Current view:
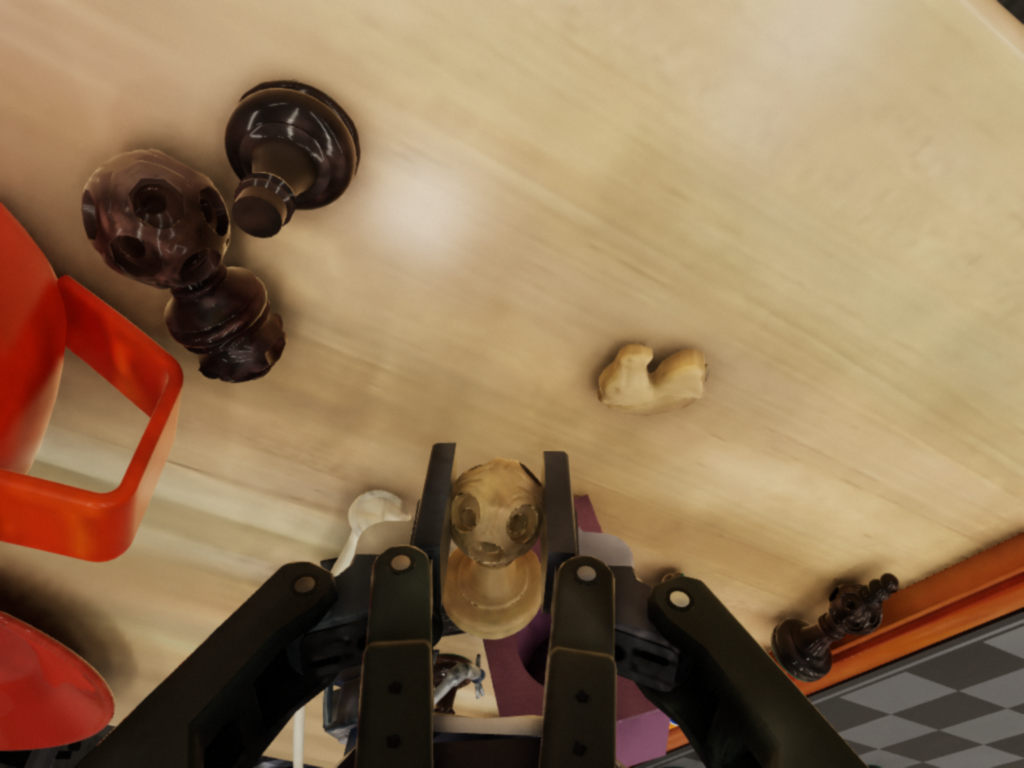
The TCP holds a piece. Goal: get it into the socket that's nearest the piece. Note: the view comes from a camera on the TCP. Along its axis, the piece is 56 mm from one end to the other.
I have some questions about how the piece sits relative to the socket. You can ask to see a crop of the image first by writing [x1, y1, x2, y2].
[240, 378, 630, 768]
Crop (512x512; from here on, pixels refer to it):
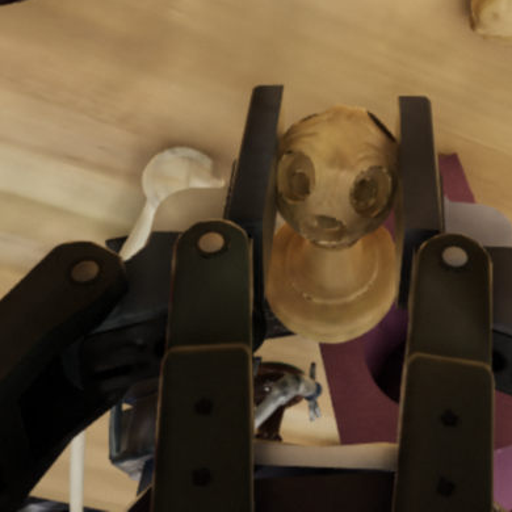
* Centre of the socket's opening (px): (430, 342)
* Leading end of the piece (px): (331, 280)
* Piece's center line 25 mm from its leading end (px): (335, 224)
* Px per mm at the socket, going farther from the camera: 3.8
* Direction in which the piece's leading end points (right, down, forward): [-0.05, 0.69, 0.72]
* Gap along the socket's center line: 36.1 mm
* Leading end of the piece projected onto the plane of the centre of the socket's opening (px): (350, 349)
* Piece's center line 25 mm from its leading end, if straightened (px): (316, 222)

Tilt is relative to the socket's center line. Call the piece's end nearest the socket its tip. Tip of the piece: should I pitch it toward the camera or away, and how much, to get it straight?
Toward, 3°

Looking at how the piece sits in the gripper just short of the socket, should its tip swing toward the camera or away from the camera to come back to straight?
Its tip should swing 3° toward the camera.

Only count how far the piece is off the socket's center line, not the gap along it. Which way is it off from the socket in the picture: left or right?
Left
